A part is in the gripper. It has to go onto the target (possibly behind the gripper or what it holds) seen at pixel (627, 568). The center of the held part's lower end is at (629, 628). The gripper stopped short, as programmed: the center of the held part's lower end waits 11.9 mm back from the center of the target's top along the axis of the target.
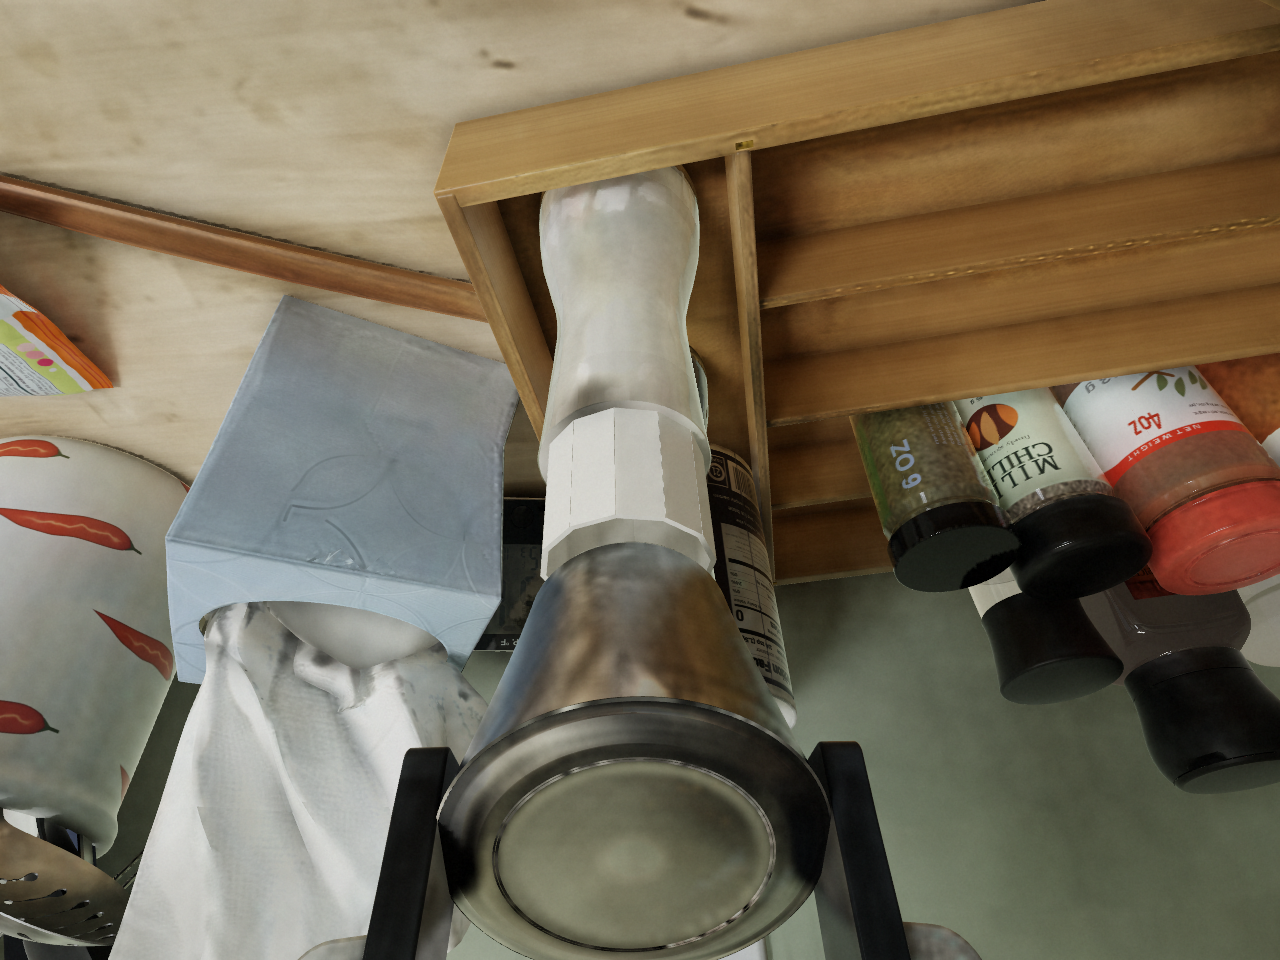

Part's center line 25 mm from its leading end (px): (631, 702)
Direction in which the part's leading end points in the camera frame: [-0.03, -0.42, 0.91]
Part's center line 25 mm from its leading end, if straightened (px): (632, 732)
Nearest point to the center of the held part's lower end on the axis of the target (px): (629, 611)
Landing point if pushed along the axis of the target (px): (628, 585)
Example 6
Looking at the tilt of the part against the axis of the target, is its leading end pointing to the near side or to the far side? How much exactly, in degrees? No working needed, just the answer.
25° to the far side
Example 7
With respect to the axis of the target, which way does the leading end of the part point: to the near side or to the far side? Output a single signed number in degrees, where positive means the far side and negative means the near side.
+25
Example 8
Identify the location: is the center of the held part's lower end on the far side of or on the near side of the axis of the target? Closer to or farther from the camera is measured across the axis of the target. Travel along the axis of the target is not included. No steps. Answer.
Far side
